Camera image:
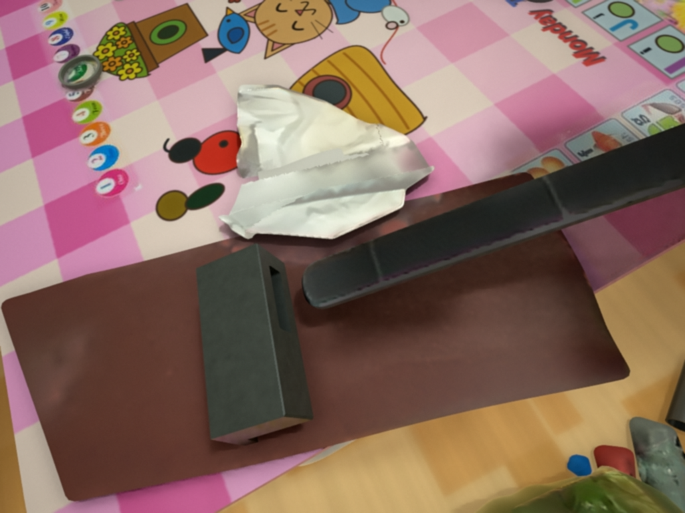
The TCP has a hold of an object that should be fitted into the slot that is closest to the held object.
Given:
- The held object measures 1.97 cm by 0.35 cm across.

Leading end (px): [304, 290]
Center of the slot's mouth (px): [280, 298]
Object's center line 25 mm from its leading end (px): [360, 269]
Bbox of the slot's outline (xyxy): [268, 264, 291, 333]
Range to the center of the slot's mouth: 16.5 cm
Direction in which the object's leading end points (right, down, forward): [-0.89, 0.33, 0.30]
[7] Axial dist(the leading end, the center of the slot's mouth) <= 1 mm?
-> No
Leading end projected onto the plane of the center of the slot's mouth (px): [295, 293]
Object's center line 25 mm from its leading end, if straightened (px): [361, 268]
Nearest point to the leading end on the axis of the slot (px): [289, 295]
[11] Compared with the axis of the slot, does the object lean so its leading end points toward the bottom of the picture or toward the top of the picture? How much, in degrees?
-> 1.1 deg up
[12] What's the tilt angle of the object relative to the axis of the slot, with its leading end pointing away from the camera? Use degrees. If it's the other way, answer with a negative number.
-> 4.3
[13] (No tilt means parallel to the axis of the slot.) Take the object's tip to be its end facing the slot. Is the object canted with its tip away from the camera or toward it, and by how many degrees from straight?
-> Tip away from the camera, 4.3°
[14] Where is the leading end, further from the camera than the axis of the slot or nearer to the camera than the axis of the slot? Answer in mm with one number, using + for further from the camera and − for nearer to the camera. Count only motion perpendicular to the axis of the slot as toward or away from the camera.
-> 16.6
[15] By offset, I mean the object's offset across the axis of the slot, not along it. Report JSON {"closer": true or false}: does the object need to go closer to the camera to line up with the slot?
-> {"closer": true}
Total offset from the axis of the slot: 16.6 mm
